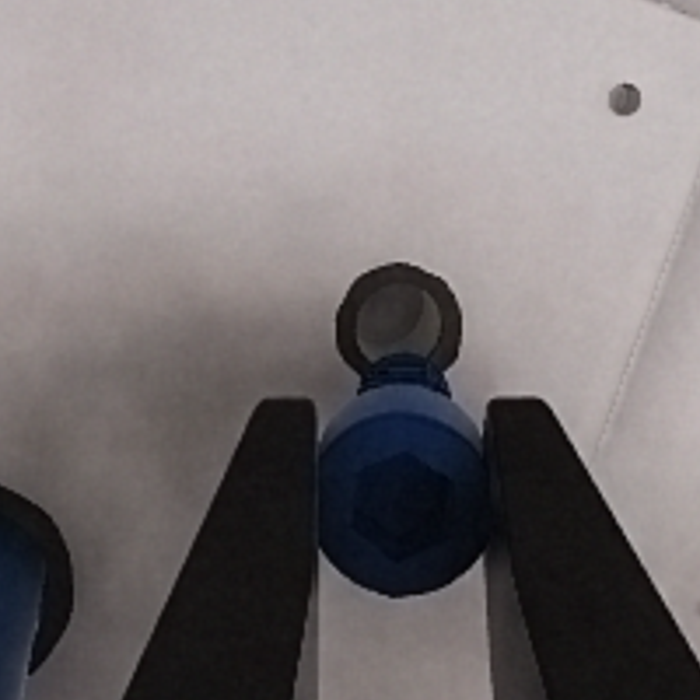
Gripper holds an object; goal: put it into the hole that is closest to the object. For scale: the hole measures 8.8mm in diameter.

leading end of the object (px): [404, 396]
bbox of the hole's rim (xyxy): [355, 284, 442, 371]
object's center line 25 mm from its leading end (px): [401, 491]
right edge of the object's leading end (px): [451, 397]
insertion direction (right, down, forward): [-0.13, -0.06, 0.99]
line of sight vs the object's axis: 15°
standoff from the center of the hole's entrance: 12.9 mm
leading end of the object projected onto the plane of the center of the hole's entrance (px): [379, 356]
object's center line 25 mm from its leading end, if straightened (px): [469, 503]
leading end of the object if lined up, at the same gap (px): [425, 364]

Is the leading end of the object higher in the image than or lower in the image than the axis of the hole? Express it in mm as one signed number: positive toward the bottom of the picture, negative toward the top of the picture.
2.9

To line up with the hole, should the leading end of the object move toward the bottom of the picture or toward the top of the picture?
up

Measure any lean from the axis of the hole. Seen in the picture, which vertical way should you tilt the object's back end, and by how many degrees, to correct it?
Down, 2°

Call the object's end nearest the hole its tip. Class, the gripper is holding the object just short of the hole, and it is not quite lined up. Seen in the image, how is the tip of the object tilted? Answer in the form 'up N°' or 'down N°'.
down 2°

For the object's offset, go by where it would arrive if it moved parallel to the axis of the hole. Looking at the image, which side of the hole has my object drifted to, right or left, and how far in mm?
Left, 2.0 mm

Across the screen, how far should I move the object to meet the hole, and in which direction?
2.0 mm to the right
